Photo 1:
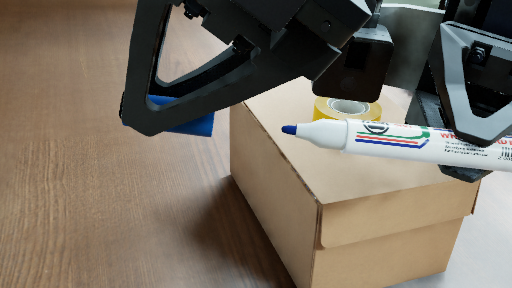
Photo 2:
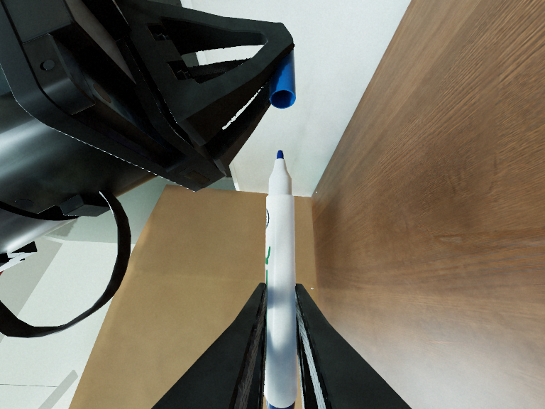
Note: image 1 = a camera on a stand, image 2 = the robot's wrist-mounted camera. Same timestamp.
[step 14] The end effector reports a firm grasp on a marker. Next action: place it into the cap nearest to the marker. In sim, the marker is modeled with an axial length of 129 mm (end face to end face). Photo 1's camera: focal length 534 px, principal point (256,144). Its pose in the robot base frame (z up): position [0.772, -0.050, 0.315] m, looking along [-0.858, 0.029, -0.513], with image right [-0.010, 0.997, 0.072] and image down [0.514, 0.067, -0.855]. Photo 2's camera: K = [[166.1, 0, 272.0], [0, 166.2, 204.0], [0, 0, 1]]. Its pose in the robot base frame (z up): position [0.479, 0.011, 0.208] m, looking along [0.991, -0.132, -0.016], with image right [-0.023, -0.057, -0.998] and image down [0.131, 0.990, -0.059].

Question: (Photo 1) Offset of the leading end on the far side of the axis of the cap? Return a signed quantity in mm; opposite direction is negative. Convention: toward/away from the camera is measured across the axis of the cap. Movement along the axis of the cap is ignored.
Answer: -3.6

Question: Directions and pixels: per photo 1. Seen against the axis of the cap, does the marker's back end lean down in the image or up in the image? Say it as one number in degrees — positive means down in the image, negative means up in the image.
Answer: -1

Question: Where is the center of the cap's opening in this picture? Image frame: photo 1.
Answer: (213,120)

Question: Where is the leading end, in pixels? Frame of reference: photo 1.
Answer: (280,128)

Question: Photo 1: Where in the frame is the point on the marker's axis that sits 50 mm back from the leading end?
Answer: (393,141)

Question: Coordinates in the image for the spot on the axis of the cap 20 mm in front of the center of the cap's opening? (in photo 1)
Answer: (259,125)

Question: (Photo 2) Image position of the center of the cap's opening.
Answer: (282,99)

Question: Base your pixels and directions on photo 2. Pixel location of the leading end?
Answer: (280,149)

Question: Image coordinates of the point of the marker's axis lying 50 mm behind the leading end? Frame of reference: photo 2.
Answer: (280,237)

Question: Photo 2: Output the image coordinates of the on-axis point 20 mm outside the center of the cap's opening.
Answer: (283,131)

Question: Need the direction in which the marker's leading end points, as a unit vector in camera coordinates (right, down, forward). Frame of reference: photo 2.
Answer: [0.01, -0.99, 0.14]

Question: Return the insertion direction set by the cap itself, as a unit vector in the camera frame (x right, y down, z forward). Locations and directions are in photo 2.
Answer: [-0.01, -0.99, 0.13]

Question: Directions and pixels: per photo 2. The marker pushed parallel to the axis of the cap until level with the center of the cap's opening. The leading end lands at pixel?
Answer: (279,103)

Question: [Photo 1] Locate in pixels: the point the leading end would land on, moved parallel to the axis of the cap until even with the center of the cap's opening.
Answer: (213,120)

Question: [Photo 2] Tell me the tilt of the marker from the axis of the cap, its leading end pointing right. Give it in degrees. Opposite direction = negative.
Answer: 1
